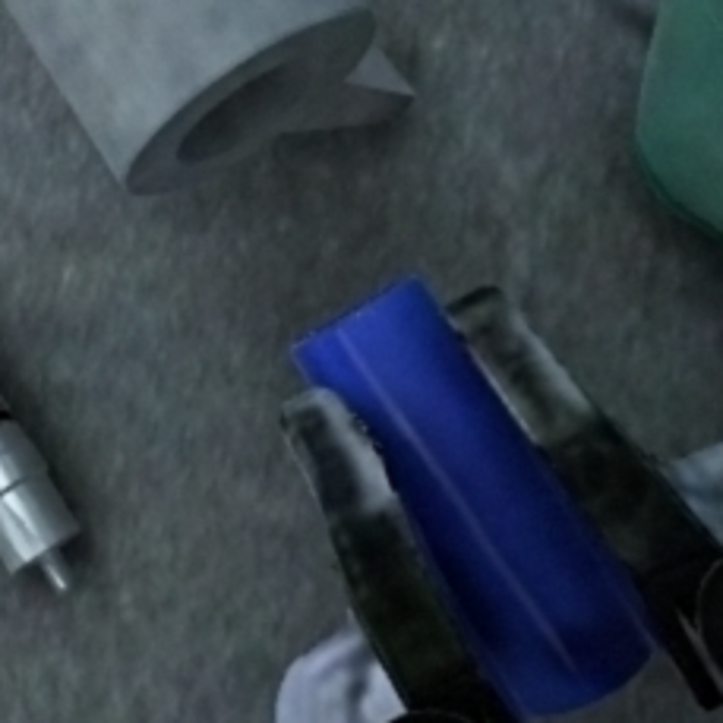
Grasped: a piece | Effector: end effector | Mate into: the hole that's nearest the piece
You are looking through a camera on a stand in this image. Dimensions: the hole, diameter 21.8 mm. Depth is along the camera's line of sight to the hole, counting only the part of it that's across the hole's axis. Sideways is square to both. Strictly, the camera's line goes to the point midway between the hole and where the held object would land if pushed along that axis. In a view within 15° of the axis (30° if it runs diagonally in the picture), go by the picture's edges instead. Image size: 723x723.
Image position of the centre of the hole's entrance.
(251, 111)
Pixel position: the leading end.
(351, 310)
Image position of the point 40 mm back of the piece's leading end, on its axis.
(563, 640)
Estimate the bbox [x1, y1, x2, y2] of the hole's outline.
[177, 54, 325, 162]
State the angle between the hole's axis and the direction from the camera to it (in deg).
74°
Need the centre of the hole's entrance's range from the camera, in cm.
14.3 cm
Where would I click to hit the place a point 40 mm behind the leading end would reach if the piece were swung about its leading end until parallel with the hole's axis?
(581, 644)
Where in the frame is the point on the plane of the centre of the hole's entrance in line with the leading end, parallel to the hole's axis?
(217, 117)
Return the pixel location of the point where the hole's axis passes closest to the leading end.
(381, 296)
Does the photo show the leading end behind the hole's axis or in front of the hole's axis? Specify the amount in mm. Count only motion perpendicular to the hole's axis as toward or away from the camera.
In front, 6 mm
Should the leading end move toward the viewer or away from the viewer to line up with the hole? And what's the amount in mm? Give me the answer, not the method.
Away, 6 mm
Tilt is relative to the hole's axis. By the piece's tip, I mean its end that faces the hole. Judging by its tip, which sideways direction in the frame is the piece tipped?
Right
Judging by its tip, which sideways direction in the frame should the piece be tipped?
Left
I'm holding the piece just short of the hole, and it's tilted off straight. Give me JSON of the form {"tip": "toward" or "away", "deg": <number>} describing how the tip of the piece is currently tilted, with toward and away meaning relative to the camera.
{"tip": "toward", "deg": 6}
